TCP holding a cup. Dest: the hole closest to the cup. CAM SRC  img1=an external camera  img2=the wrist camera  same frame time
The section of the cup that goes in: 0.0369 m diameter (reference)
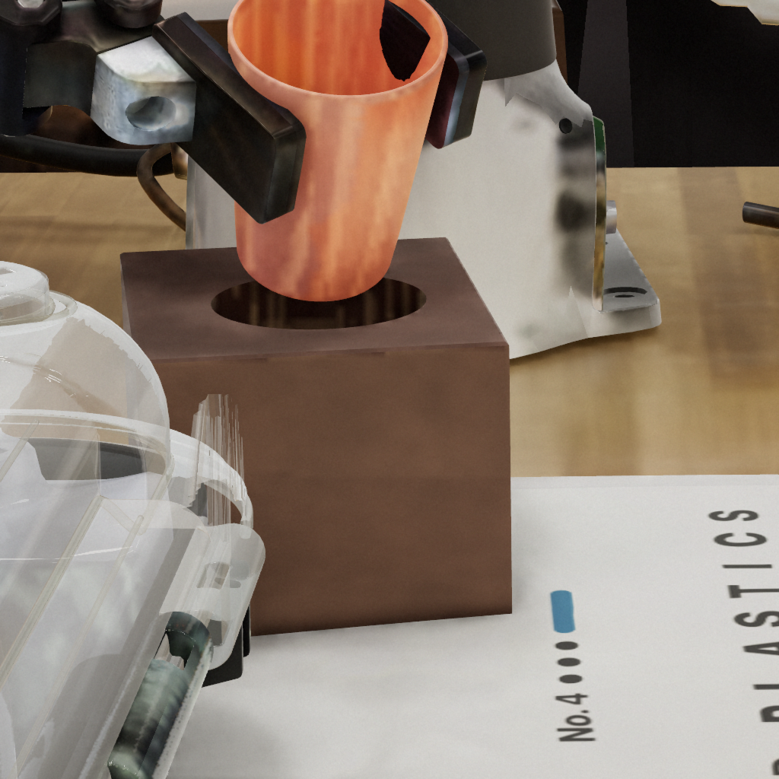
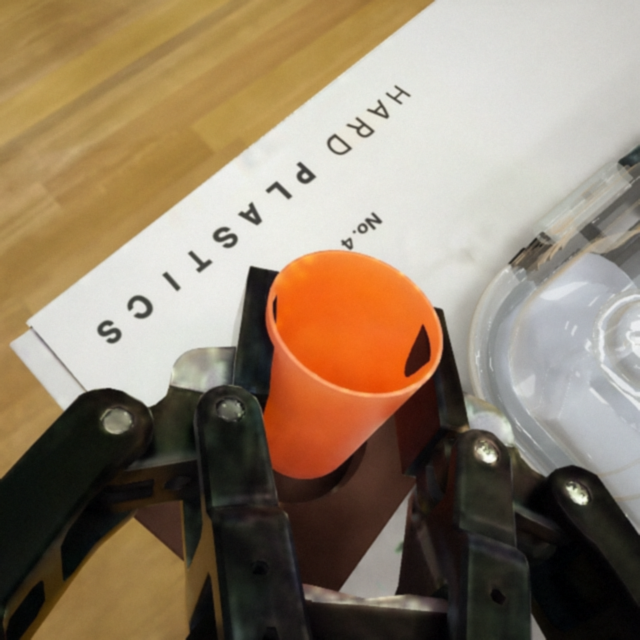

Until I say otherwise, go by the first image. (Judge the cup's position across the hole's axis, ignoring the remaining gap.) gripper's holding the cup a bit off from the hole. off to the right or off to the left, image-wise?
to the left
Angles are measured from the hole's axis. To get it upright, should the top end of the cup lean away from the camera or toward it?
away
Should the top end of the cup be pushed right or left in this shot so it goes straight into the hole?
Left.
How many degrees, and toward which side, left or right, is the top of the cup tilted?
6 degrees, right
